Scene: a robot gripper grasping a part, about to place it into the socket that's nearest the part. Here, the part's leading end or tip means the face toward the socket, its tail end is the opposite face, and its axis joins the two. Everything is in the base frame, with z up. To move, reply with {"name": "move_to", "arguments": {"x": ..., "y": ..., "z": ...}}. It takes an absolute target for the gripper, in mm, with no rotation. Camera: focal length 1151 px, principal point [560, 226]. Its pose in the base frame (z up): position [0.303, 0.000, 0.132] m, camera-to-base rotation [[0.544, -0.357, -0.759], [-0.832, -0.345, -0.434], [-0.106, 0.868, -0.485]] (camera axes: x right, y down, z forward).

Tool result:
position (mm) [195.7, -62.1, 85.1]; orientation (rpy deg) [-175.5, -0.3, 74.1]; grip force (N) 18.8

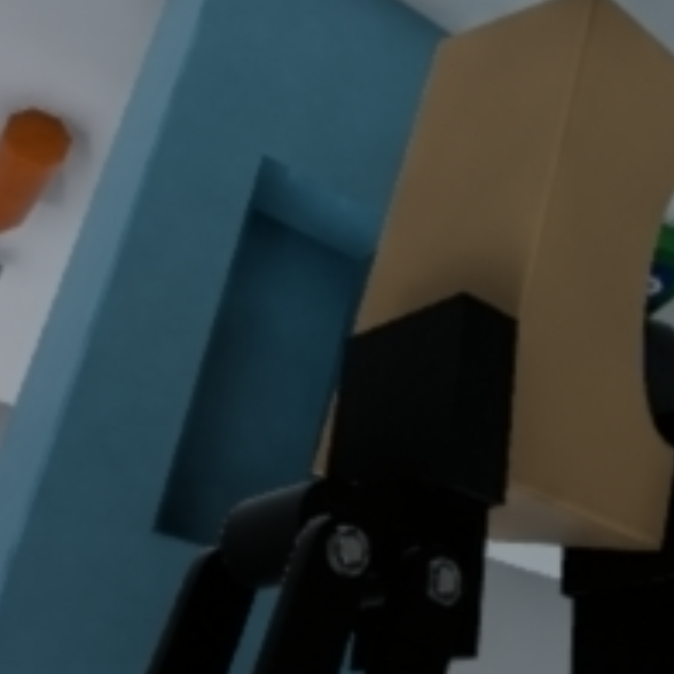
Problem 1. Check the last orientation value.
[-175.5, -0.3, 74.1]
